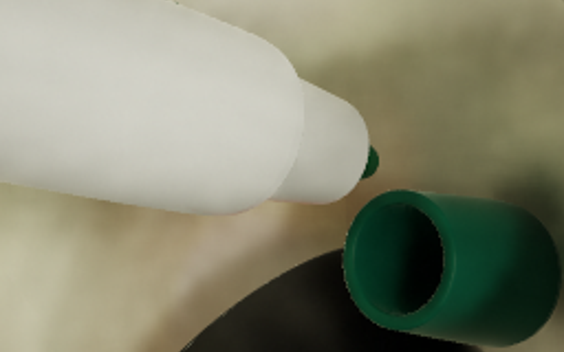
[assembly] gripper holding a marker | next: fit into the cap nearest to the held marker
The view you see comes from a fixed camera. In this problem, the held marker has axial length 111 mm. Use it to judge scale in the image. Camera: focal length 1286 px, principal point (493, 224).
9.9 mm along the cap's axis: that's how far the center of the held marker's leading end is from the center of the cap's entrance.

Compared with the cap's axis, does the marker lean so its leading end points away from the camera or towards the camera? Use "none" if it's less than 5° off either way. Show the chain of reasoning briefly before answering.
If it were straight, the marker would be seen about 40° from end-on
It's seen about 38° from end-on
Its tail end leans 40 - 38 = 2° towards the camera, so its leading end points away from the camera
Answer: none
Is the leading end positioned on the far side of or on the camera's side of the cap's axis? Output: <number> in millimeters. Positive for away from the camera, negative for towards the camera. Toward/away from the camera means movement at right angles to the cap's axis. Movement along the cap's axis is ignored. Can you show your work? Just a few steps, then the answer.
Leading end at (368, 162), cap at (395, 259)
Gap along the axis ≈ 9.9 mm
Pushed straight in, it lands at (423, 177)
Its miss has a component of 10.0 px towards the camera
Scale that way ≈ 6.93 px/mm
Offset = 10.0 / 6.93 = 1.4 mm
Answer: -1.4
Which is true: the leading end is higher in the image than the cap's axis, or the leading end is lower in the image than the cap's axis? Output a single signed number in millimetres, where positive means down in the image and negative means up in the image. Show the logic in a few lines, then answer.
Leading end at (368, 162), cap at (395, 259)
Gap along the axis ≈ 9.9 mm
Pushed straight in, it lands at (423, 177)
Its miss has a component of 86.2 px up in the image
Scale that way ≈ 8.78 px/mm
Offset = 86.2 / 8.78 = 9.8 mm
Answer: -9.8
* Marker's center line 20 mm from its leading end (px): (241, 128)
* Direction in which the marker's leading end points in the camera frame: [0.51, 0.12, 0.85]
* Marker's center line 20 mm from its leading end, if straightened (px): (234, 128)
